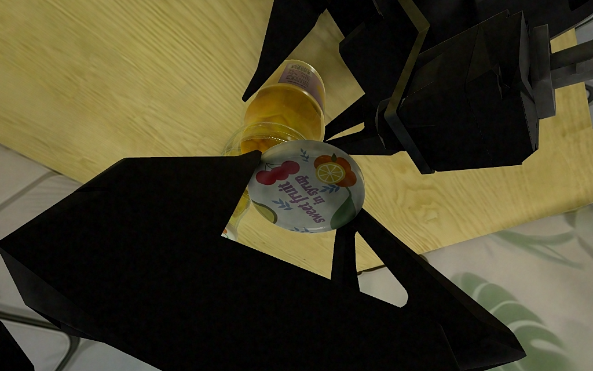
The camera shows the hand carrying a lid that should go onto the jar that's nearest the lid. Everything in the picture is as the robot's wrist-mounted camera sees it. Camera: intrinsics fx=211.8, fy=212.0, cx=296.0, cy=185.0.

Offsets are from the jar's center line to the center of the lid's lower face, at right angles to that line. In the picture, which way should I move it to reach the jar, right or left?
left

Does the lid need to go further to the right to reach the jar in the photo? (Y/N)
N

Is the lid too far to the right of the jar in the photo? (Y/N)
Y
